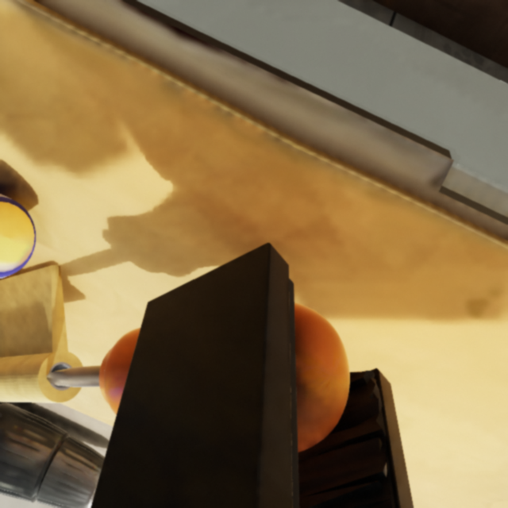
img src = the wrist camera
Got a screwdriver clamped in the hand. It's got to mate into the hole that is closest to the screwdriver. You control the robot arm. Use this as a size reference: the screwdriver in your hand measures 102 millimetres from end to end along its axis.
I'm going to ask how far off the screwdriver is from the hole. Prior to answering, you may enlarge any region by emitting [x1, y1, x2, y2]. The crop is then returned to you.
[0, 330, 110, 440]
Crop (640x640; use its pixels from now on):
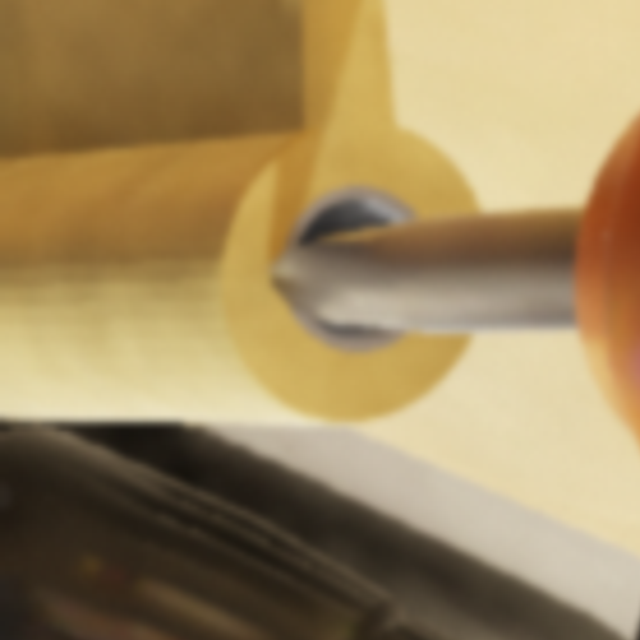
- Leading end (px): [276, 275]
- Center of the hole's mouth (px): [360, 270]
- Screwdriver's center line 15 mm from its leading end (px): [432, 273]
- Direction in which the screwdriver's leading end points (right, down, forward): [-0.74, 0.14, 0.65]
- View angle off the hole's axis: 30 degrees
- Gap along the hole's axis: 0.3 mm
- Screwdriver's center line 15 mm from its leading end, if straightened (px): [431, 269]
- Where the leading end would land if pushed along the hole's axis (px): [273, 275]
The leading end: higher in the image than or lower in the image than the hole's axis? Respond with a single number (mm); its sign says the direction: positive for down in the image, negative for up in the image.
0.1
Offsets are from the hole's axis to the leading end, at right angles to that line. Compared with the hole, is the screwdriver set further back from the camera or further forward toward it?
Further forward
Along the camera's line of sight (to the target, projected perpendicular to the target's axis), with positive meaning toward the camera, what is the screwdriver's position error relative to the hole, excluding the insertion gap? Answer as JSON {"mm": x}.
{"mm": 4.9}
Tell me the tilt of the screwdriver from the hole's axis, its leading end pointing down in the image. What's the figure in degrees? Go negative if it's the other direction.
-1
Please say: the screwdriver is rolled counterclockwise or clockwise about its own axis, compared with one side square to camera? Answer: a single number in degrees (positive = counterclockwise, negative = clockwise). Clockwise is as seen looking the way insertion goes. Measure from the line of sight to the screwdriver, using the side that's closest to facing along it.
8
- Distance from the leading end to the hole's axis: 4.9 mm
